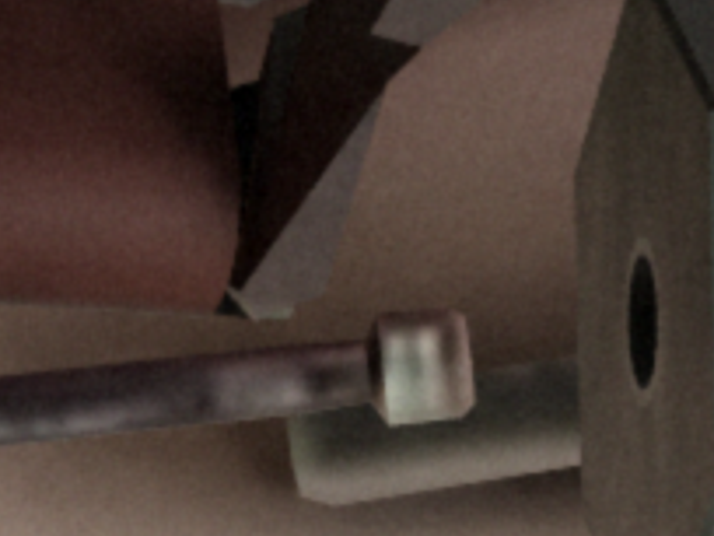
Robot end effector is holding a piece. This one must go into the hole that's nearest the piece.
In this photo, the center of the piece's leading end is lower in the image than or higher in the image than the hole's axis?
lower

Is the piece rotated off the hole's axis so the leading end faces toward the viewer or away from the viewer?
toward

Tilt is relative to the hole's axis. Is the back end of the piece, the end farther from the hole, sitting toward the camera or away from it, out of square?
Away from it

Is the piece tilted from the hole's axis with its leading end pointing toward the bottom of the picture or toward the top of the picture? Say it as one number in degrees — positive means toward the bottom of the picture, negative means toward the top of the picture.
-6

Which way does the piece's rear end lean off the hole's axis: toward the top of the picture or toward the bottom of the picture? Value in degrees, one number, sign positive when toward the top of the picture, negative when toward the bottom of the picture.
-6

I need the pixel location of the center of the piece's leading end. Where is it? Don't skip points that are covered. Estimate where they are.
(469, 359)

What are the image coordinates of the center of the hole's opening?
(642, 321)

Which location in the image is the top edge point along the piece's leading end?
(462, 303)

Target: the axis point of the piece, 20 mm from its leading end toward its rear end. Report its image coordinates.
(118, 398)

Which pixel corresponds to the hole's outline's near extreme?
(657, 321)

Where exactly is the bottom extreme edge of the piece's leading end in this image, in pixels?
(475, 416)

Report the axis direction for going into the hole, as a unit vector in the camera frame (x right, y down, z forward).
[0.97, -0.02, 0.26]

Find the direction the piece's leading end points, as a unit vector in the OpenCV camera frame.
[0.99, -0.11, 0.09]

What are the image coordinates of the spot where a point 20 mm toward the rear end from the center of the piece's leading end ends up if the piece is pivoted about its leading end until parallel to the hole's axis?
(119, 361)

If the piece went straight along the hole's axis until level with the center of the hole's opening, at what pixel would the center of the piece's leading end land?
(648, 359)

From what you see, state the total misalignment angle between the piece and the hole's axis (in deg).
11°
